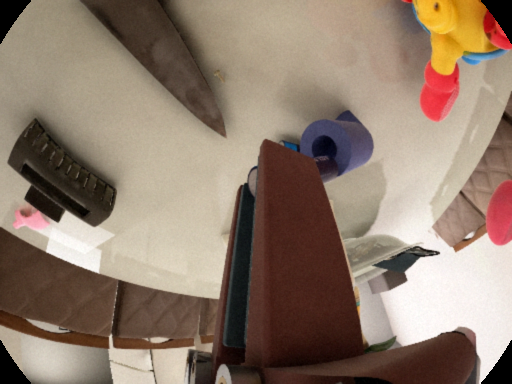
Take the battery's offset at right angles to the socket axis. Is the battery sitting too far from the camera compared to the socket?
No
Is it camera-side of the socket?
Yes.
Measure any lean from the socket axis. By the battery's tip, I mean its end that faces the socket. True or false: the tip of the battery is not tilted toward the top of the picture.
True
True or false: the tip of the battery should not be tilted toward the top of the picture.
False
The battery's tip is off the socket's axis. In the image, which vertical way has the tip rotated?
Down
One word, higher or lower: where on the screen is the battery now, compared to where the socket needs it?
lower
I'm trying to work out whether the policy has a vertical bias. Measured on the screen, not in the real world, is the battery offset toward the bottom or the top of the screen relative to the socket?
Bottom
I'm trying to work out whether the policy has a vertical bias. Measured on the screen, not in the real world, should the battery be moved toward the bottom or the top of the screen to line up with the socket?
Top
